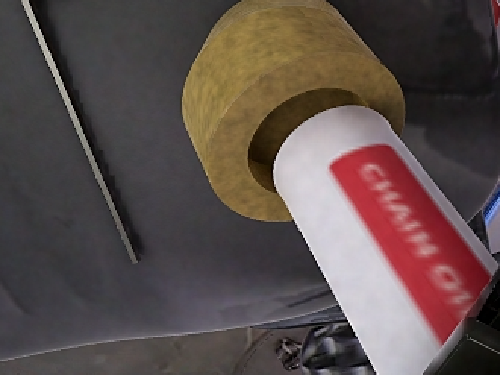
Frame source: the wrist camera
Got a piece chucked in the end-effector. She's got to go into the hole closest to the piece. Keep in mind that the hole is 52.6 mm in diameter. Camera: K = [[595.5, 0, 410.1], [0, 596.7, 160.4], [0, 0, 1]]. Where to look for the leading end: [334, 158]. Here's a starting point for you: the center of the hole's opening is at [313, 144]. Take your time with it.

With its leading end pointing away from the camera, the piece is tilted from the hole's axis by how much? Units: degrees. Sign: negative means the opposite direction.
-1
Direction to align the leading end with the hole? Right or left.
Left
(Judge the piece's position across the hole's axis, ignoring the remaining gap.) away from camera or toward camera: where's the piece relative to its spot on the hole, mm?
away from camera, 9.2 mm
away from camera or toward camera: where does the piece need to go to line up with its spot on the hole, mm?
toward camera, 9.2 mm
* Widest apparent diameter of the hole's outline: 135 px
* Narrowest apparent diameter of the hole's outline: 95 px
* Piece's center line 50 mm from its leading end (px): [392, 246]
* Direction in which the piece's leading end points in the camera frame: [-0.49, -0.62, 0.61]
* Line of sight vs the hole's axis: 45°
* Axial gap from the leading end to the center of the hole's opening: 3.5 mm
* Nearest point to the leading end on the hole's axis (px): [317, 149]
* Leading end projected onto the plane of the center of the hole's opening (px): [330, 152]
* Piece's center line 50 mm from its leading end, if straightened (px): [392, 245]
